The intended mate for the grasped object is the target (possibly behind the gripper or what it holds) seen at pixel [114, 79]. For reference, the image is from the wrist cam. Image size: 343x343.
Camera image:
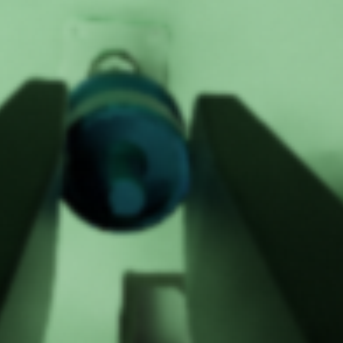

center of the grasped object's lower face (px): (119, 130)
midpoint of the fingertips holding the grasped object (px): (114, 129)
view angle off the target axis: 5°

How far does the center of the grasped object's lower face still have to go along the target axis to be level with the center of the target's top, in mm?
Hard to tell when looking along the axis: about 21 to 35 mm. A side view would help.
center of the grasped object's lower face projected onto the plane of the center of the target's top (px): (117, 100)
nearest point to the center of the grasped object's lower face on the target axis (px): (115, 103)

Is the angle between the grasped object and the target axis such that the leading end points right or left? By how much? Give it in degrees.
1° left

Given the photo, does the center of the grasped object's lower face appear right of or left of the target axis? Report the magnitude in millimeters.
0 mm

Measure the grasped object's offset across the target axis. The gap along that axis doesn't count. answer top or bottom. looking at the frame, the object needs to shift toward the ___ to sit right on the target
top

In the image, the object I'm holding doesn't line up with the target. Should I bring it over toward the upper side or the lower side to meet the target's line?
upper

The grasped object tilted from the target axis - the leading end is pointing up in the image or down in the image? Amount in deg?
7° up
